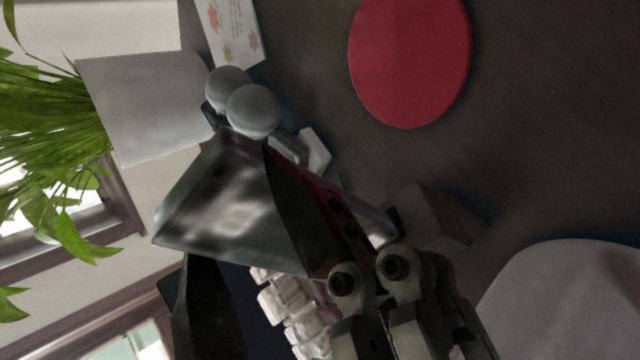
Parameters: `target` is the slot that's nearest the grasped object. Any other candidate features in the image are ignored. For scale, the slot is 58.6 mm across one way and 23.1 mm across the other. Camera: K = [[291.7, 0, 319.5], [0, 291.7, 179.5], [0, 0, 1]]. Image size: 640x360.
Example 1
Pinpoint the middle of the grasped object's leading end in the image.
(362, 249)
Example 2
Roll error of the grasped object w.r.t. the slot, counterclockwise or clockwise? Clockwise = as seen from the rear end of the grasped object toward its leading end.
counterclockwise
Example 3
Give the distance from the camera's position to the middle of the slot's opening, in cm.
19.1 cm
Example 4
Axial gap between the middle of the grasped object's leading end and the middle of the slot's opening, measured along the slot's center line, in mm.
3 mm
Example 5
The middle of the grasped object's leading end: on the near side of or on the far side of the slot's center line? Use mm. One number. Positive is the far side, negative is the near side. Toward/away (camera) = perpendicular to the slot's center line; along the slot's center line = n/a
-2
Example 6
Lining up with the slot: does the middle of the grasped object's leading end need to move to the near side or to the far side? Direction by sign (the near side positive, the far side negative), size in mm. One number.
-2
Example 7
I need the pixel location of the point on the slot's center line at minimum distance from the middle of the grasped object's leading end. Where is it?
(361, 242)
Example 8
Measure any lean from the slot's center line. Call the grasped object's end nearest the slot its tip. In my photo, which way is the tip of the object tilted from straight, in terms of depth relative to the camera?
Away from the camera
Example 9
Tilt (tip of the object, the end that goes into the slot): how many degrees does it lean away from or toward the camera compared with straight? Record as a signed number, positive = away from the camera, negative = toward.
6°
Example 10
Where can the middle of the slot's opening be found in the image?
(365, 244)
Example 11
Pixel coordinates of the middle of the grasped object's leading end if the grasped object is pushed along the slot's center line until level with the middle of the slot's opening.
(366, 250)
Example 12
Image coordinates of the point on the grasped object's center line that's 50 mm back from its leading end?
(304, 228)
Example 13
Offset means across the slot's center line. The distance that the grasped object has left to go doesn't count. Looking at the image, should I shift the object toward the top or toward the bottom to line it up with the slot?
Shift it toward the top of the image.
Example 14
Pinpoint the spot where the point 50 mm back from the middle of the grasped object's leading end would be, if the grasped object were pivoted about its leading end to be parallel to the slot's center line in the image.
(297, 229)
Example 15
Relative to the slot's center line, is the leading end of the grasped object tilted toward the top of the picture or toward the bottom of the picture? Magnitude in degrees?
down, 1°
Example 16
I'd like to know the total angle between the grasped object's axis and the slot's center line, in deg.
6°
